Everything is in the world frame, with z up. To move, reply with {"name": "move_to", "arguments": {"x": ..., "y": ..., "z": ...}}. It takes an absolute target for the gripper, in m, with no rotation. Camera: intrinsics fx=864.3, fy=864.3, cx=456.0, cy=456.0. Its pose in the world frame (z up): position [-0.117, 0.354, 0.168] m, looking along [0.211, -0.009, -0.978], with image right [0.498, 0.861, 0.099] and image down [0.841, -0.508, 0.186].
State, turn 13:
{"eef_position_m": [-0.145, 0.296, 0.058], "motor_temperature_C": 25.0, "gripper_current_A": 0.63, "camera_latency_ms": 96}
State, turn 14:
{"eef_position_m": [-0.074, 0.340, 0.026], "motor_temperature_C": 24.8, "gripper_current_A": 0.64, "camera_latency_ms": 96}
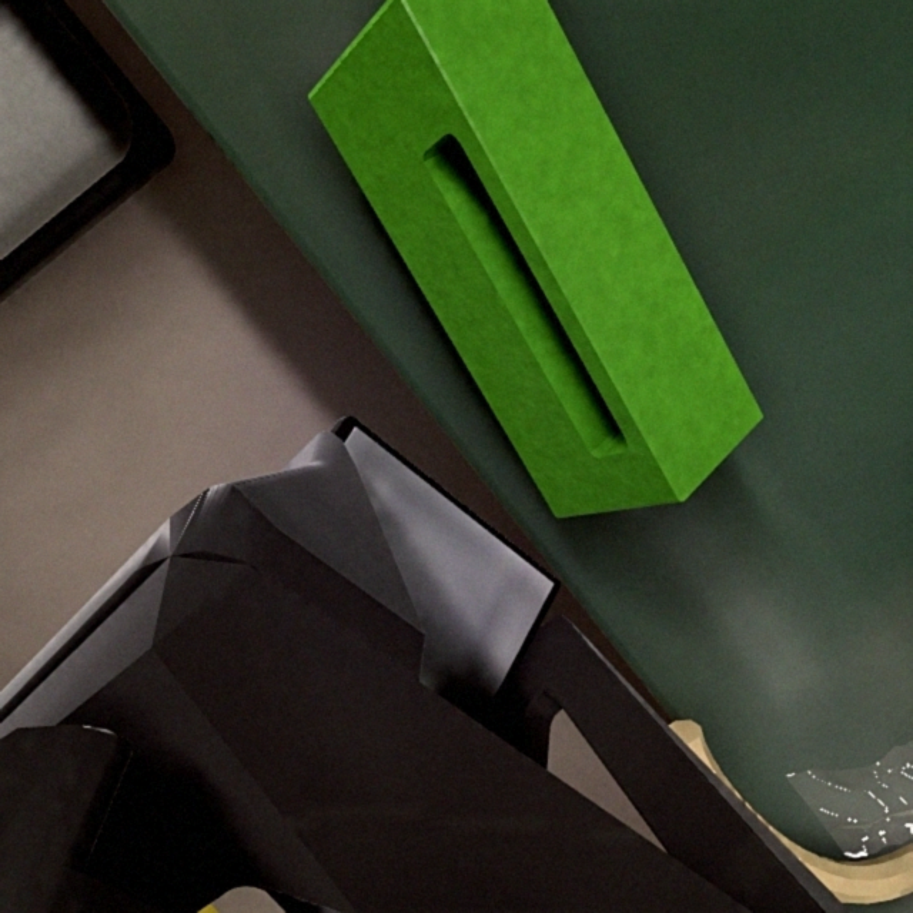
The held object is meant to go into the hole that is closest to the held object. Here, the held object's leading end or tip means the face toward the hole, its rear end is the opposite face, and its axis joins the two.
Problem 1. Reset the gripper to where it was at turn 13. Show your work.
Now at [-0.074, 0.340, 0.026]
Move by [-0.071, -0.044, 0.032]
x: -0.074 - 0.071 = -0.145
y: 0.340 - 0.044 = 0.296
z: 0.026 + 0.032 = 0.058
=> {"name": "move_to", "arguments": {"x": -0.145, "y": 0.296, "z": 0.058}}
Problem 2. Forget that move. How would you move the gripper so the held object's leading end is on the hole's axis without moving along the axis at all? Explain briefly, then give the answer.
Now at [-0.074, 0.340, 0.026]
Move by [-0.025, 0.015, 0.023]
x: -0.074 - 0.025 = -0.099
y: 0.340 + 0.015 = 0.355
z: 0.026 + 0.023 = 0.049
=> {"name": "move_to", "arguments": {"x": -0.099, "y": 0.355, "z": 0.049}}
